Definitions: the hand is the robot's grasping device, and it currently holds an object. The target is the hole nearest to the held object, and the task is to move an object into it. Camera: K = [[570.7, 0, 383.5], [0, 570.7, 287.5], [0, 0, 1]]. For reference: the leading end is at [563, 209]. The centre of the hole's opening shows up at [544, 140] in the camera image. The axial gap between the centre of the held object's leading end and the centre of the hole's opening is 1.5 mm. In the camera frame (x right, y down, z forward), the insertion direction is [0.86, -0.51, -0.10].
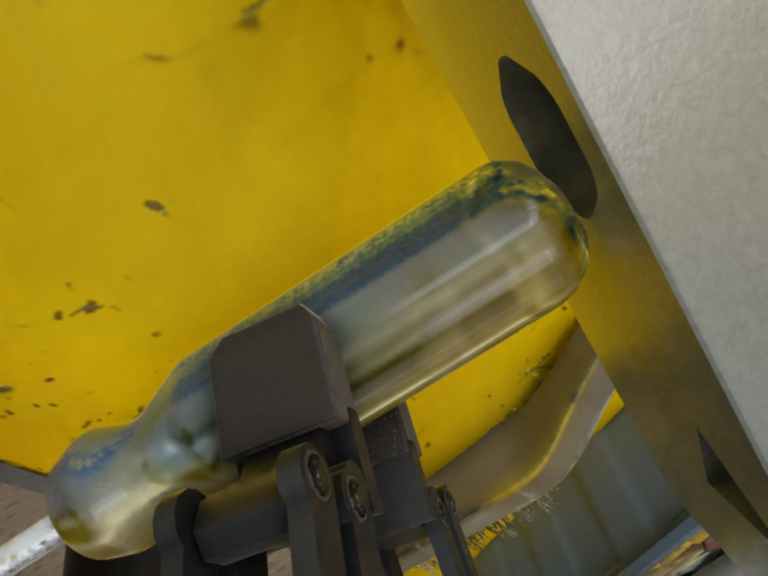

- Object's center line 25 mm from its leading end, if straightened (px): [437, 283]

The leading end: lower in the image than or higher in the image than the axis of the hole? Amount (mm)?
11.4 mm lower
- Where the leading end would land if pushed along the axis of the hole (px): [571, 204]

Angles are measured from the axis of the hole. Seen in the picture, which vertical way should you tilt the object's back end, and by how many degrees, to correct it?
Up, 2°

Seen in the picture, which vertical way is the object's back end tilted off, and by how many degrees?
Down, 2°

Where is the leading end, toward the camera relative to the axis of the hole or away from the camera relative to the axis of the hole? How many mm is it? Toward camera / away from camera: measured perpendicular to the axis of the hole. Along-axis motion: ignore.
6.1 mm away

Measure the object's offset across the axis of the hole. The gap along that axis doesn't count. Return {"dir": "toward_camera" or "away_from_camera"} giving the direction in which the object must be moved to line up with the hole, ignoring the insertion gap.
{"dir": "toward_camera"}

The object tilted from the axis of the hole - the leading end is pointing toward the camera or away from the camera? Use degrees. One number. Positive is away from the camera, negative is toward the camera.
1
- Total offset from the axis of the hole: 13.0 mm
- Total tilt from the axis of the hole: 2°
